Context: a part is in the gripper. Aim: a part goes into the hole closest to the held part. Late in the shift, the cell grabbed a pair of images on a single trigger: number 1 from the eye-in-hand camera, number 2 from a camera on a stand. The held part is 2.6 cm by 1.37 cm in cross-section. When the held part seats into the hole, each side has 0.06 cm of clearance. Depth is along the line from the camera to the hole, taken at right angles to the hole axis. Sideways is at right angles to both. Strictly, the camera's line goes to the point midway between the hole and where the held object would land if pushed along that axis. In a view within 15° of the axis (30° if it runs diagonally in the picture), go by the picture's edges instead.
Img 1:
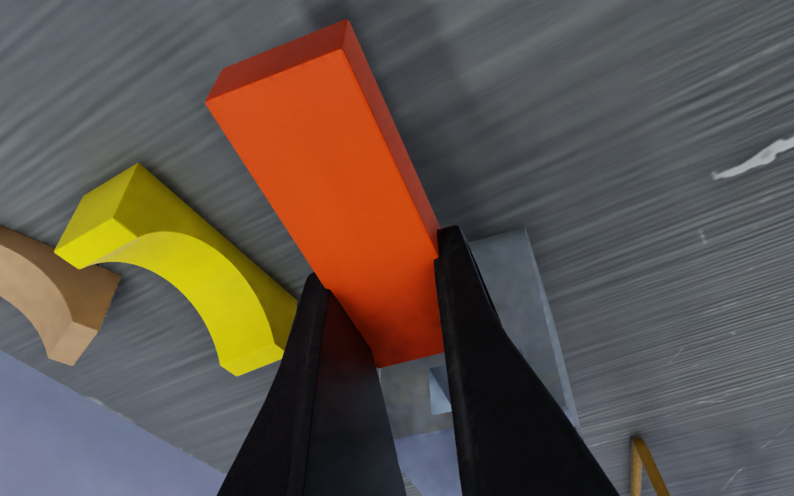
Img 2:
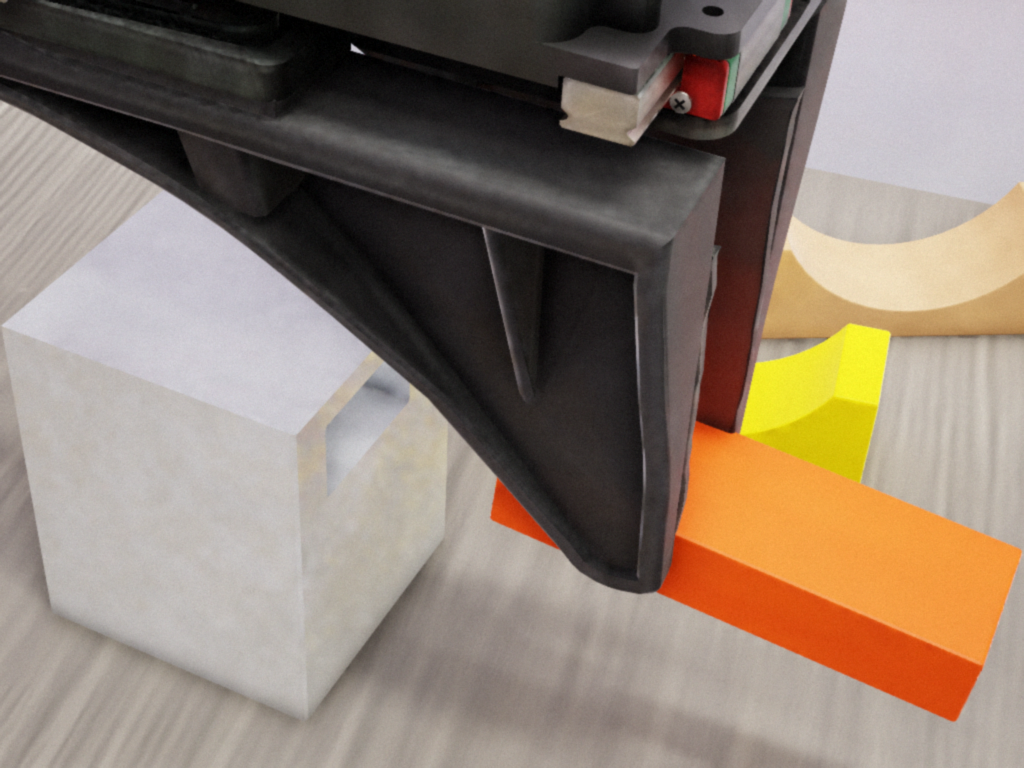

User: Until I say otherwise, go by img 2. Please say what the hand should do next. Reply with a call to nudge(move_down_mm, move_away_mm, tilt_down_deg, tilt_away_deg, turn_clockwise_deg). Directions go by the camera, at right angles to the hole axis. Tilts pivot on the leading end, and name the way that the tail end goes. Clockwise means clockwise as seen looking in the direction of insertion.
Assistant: nudge(4.7, -4.2, -3, -5, 1)
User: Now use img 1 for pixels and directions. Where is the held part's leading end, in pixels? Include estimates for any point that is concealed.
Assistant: (426, 336)
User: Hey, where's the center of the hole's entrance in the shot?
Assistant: (477, 381)
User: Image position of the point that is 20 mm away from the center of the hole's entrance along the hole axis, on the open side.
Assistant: (456, 341)
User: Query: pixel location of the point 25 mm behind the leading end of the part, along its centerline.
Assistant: (388, 265)
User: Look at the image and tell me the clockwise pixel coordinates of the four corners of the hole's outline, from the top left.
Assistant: (428, 368), (521, 348), (531, 395), (431, 415)
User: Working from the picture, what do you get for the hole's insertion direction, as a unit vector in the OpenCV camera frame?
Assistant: [0.35, 0.65, 0.67]
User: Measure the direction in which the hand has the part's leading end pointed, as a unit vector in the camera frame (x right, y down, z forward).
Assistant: [0.37, 0.71, 0.60]
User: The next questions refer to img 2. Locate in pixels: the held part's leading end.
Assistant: (528, 439)
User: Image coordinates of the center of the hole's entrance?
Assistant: (369, 413)
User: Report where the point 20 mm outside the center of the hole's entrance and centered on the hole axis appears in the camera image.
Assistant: (480, 453)
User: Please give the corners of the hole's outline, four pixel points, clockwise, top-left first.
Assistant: (410, 331), (409, 400), (327, 498), (325, 427)
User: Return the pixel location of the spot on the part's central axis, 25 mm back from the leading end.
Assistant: (673, 501)
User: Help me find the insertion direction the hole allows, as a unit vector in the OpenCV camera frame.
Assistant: [-0.90, -0.31, 0.31]
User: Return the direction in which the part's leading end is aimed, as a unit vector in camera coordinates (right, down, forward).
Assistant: [-0.90, -0.37, 0.24]
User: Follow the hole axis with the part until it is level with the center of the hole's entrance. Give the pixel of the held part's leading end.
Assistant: (388, 389)
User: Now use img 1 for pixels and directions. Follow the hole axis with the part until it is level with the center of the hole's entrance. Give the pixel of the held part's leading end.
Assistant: (455, 387)
